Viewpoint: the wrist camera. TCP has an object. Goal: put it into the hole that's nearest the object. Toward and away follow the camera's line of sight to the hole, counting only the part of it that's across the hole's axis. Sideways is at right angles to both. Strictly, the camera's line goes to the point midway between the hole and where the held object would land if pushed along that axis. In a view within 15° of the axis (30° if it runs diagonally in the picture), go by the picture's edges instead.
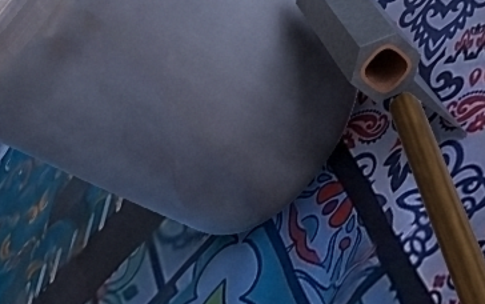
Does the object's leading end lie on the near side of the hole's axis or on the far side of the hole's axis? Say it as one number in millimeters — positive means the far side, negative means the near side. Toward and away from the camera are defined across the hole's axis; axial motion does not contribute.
9.0
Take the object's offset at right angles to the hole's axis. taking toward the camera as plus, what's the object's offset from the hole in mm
-9.0 mm
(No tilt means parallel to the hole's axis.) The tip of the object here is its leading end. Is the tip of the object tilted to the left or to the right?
The tip is tilted to the right.
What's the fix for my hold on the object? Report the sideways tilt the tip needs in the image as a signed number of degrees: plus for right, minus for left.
-9°
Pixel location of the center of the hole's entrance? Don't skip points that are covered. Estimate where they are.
[386, 69]
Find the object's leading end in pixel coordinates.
[404, 104]
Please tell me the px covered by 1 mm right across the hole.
4.1
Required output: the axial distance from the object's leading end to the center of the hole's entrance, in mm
3.4 mm
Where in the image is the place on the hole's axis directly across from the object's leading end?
[391, 75]
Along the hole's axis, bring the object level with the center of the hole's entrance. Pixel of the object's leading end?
[399, 97]
